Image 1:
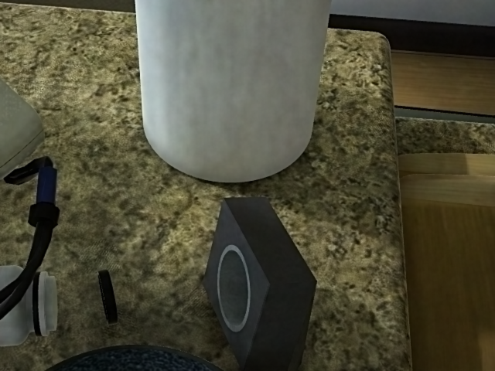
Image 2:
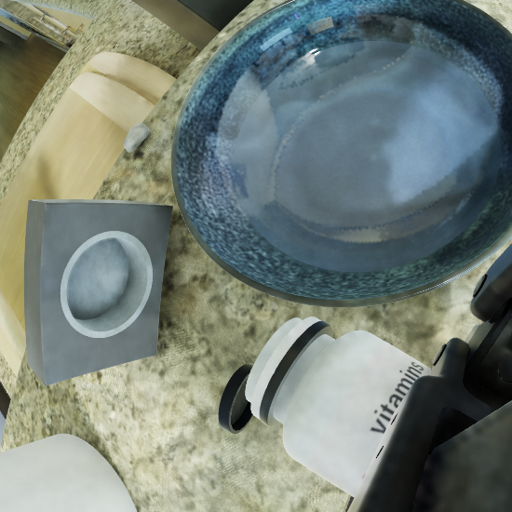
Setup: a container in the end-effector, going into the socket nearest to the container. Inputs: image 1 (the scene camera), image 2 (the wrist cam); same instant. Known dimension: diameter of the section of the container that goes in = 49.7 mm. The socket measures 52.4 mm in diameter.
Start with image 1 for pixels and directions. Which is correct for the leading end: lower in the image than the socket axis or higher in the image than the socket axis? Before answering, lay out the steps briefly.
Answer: Leading end at (54, 303), socket at (233, 288)
Gap along the axis ≈ 122.0 mm
Pushed straight in, it lands at (234, 291)
Its miss has a component of 3.5 px down in the image
Scale that way ≈ 1.47 px/mm
Offset = 3.5 / 1.47 = 2.4 mm
Final answer: lower
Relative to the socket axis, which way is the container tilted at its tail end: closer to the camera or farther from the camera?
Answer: farther
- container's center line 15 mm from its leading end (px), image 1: (30, 304)
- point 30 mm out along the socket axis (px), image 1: (191, 290)
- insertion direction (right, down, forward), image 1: [0.92, -0.01, 0.39]
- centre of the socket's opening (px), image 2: (108, 285)
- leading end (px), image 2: (275, 360)
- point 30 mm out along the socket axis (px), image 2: (135, 299)
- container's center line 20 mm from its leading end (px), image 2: (322, 390)
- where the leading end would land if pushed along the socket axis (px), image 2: (110, 280)
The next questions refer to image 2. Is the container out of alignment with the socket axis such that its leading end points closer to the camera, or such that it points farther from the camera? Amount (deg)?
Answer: 15° closer
